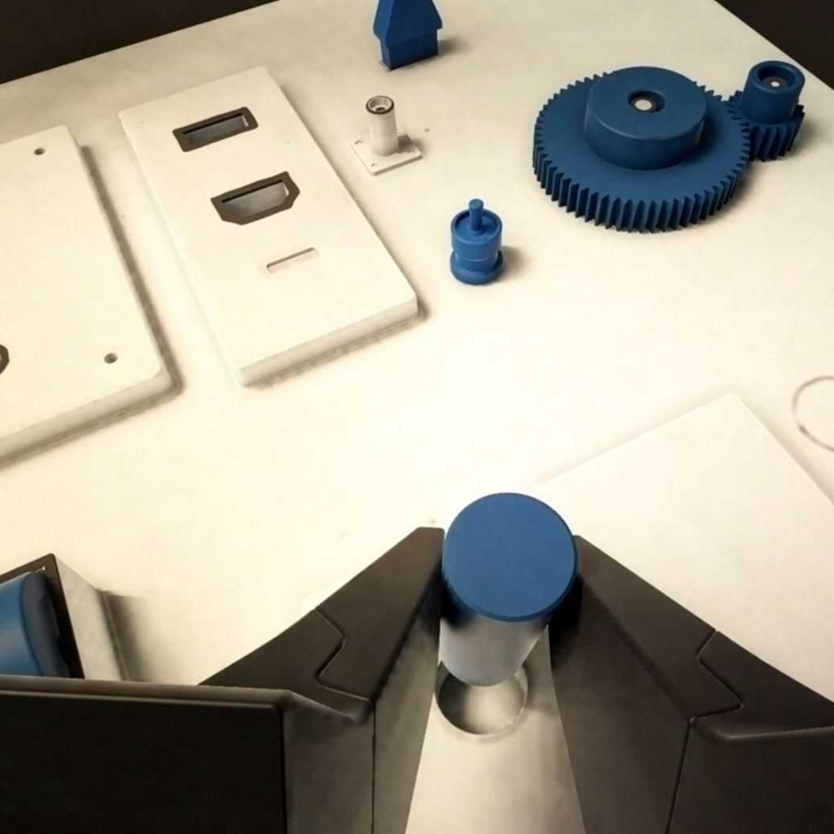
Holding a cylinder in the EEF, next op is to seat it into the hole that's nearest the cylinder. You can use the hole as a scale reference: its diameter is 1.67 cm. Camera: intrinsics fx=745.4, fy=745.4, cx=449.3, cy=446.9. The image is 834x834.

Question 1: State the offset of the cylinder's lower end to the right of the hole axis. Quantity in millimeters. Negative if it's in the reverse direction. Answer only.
0

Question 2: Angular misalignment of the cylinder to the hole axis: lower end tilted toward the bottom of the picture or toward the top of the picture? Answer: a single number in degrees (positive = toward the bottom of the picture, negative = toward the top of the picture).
-5

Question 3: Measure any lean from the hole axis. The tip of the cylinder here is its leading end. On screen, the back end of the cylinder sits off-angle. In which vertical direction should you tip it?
Up

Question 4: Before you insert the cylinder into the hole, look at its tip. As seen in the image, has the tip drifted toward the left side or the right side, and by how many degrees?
The left side, 4 degrees

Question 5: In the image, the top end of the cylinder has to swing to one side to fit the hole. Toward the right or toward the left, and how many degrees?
Toward the left, 4°

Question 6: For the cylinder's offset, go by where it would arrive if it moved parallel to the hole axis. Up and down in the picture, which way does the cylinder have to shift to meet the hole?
Down

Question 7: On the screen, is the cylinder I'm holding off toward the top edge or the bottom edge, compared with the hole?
top

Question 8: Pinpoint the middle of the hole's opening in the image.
[480, 685]

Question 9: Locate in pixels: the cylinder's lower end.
[482, 640]

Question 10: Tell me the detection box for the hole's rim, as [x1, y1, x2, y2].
[434, 639, 526, 733]

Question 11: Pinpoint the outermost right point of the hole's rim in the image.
[527, 684]

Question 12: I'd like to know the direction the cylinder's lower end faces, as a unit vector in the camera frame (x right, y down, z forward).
[-0.03, 0.44, 0.90]

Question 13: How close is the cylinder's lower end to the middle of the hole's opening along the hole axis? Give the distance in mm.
Can't tell exactly when looking along the axis: probably 0 to 15 mm. A look from the side would help.

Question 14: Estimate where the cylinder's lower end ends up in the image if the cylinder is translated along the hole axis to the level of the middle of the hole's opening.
[482, 651]

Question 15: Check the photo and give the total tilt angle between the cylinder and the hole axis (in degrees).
6°

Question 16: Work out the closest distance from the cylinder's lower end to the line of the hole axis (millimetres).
6 mm
